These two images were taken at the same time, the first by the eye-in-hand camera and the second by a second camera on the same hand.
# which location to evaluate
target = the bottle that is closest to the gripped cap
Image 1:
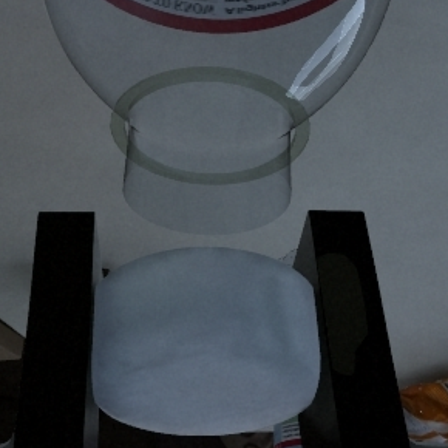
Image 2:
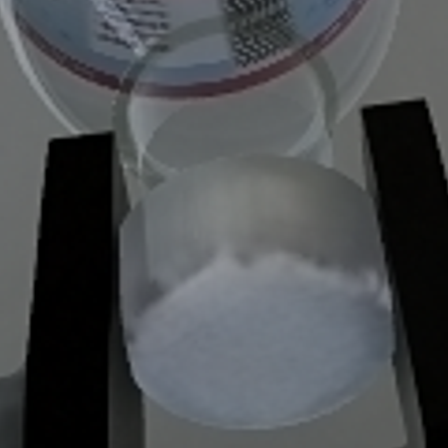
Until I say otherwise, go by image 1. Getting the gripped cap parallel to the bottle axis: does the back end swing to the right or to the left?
left
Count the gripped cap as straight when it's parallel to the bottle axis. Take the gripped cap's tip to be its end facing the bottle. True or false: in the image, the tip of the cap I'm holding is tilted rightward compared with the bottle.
False
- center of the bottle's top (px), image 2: (236, 170)
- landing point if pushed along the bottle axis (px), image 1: (206, 204)
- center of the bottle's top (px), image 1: (206, 196)
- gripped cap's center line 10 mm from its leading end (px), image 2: (259, 333)
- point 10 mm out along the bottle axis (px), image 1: (203, 265)
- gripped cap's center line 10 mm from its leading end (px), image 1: (204, 383)
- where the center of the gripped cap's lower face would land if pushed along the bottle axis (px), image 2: (233, 156)
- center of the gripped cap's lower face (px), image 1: (202, 307)
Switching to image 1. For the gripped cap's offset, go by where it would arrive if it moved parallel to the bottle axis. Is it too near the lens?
No
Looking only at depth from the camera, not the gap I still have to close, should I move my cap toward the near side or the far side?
Toward the near side.
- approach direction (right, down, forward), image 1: [0.06, -0.84, 0.54]
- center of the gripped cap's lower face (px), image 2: (251, 249)
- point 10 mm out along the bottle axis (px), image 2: (248, 231)
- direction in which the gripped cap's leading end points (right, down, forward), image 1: [-0.01, -0.77, 0.64]
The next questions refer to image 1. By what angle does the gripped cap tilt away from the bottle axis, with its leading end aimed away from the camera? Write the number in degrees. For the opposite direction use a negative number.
7
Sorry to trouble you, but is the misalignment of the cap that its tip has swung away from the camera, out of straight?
Yes
